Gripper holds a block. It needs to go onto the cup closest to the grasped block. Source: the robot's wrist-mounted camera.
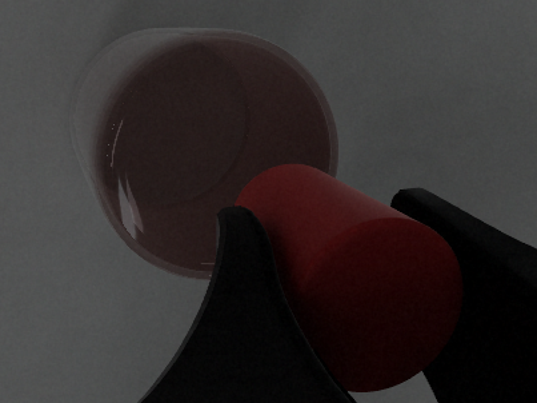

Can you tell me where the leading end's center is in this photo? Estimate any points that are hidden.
[289, 223]
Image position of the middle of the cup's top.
[227, 163]
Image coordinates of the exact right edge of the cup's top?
[338, 158]
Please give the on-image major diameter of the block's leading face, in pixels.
122
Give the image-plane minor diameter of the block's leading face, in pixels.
112
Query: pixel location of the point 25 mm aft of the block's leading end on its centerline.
[319, 251]
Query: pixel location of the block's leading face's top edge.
[290, 163]
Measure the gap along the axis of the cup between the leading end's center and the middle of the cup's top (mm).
3.4
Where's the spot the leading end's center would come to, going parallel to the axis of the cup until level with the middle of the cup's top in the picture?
[284, 219]
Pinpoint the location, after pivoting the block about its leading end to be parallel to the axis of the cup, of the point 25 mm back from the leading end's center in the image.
[333, 255]
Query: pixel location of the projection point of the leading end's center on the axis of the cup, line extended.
[231, 166]
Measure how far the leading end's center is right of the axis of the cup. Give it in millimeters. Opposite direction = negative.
14.1
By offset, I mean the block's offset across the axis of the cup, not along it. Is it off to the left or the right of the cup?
right
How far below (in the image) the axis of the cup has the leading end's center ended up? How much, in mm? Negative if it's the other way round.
13.9
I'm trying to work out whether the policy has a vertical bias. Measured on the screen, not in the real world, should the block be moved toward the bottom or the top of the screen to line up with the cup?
Top
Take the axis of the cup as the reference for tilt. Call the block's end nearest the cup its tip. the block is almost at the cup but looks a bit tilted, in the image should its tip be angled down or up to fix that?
its tip should be angled up.
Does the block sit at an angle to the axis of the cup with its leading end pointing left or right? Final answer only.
right
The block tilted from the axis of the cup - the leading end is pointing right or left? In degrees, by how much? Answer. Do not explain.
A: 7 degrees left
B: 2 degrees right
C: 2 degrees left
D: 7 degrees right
D
